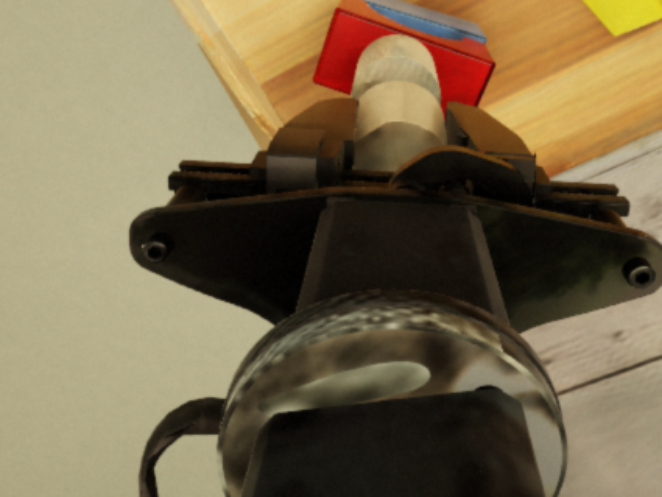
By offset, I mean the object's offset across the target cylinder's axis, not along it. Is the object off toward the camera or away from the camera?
away from the camera

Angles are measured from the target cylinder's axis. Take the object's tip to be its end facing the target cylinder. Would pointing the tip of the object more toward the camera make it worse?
Yes

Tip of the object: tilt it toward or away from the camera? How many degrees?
Away, 3°

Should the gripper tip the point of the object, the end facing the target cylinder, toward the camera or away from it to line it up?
Away from it
